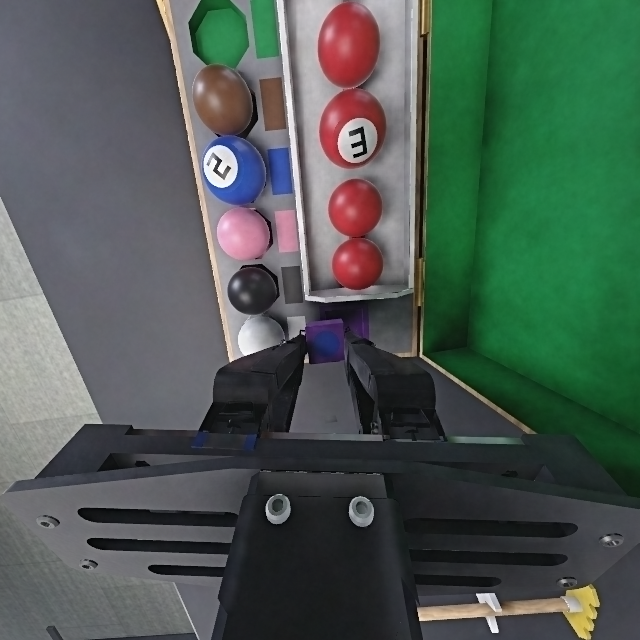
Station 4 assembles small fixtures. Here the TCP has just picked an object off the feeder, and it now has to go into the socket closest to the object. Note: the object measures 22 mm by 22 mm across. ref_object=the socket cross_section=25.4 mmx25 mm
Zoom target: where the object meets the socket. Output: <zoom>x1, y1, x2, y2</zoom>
<zoom>260, 260, 400, 400</zoom>
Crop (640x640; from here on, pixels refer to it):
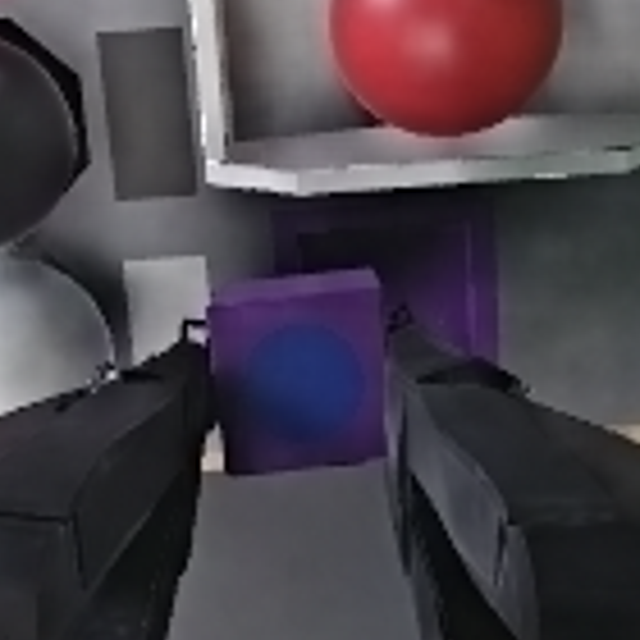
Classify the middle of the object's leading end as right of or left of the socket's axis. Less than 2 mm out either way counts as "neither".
left
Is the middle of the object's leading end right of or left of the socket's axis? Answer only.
left
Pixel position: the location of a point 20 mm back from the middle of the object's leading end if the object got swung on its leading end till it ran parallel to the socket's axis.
x=303, y=407
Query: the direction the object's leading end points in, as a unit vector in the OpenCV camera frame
[0.03, -0.11, 0.99]
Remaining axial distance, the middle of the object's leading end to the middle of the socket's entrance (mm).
9 mm
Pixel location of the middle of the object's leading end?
x=304, y=352
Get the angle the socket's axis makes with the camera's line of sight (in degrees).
18 deg
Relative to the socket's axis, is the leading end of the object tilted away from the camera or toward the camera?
away
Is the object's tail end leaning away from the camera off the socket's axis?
no
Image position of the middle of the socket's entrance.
x=387, y=310
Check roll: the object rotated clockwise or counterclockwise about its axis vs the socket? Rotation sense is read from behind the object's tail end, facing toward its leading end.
counterclockwise
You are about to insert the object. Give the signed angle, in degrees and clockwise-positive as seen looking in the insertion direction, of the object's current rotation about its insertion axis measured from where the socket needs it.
-3°
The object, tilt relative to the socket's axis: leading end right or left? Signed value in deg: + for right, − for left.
-1
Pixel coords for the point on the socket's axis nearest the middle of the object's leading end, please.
x=391, y=330
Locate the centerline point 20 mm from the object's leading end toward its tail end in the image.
x=303, y=380
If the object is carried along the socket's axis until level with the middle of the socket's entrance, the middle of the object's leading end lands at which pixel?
x=304, y=331
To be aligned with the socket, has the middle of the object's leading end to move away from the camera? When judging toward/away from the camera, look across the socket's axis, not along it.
no
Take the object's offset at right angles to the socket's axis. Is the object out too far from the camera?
Yes
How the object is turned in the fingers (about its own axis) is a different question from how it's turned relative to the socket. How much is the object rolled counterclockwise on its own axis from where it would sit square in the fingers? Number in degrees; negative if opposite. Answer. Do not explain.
+7
